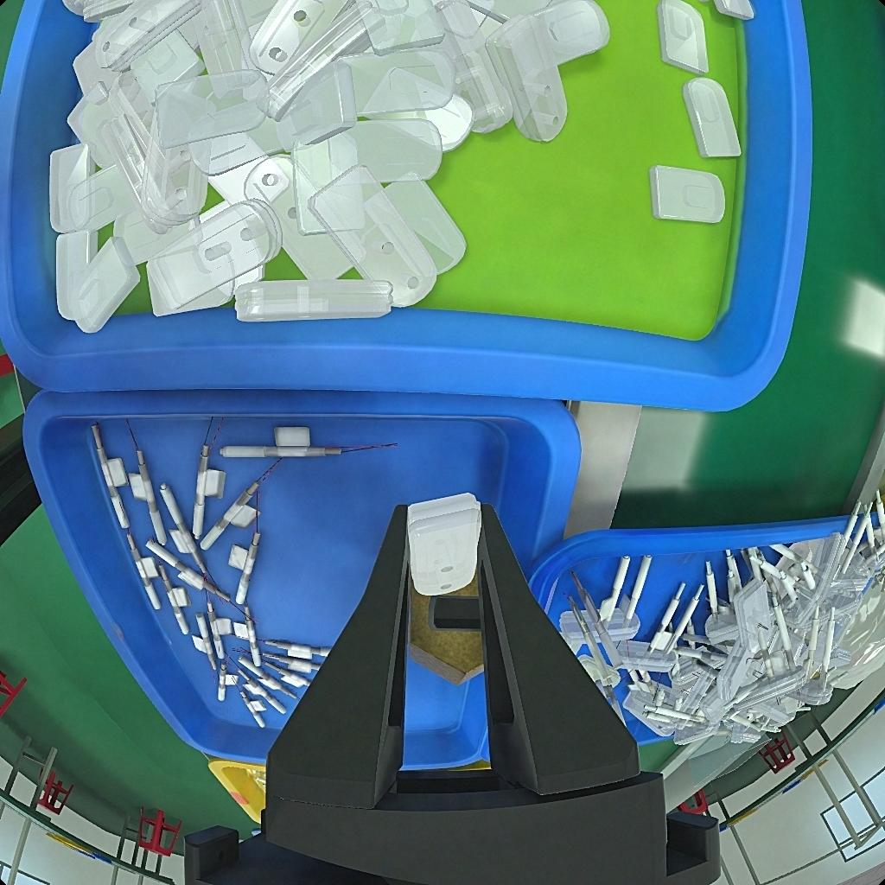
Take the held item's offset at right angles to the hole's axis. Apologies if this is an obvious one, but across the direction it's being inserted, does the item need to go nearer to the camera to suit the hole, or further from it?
nearer

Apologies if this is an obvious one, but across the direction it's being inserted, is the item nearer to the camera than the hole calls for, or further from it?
further

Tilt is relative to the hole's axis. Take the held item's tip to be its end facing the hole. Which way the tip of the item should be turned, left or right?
It should be turned to the left.

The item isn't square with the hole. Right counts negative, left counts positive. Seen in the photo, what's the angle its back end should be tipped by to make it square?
-4°

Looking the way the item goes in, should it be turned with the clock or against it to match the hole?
With it

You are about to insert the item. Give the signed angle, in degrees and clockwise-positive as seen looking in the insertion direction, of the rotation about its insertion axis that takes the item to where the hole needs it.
+15°

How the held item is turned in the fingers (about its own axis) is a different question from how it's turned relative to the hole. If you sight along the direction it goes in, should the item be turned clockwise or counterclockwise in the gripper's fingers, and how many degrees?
Clockwise, 13 degrees

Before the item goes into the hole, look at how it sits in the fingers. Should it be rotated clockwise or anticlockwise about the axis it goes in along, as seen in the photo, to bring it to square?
It should be rotated clockwise.

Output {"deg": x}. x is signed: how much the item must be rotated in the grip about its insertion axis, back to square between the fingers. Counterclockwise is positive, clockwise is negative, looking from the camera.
{"deg": -13}

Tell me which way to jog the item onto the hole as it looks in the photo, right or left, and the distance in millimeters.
Right, 11.4 millimeters
